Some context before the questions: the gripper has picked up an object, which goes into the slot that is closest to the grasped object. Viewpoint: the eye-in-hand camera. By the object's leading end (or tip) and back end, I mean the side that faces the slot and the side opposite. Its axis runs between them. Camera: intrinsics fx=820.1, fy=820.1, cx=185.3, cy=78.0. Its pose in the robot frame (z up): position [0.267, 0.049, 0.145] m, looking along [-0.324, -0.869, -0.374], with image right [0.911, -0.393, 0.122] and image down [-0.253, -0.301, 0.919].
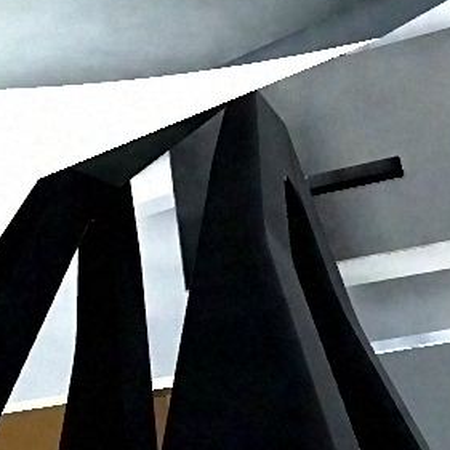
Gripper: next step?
Tilt the object's back end 3 degrees to the right, pivoting on its leading end. Twist it 23 degrees clockwise, as seen from its back end. Move the object 19.7 mm to the right and 8.1 mm toward the bottom of the picture. Then guide it straight in.

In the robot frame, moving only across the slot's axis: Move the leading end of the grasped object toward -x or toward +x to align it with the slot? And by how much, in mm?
+x, 18.4 mm

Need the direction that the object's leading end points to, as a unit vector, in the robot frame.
[0.05, -1.00, 0.04]

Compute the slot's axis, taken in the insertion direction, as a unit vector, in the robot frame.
[0.00, -1.00, 0.00]

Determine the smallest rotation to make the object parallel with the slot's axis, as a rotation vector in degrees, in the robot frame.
[2, 0, -3]

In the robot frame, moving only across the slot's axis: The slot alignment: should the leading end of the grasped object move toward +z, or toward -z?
+z
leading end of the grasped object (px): x=180, y=133
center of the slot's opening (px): x=315, y=184
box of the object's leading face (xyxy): [113, 77, 250, 188]
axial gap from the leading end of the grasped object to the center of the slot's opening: 11.4 mm
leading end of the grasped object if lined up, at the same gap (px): x=296, y=171
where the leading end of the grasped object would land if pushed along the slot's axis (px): x=205, y=149
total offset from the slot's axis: 21.3 mm
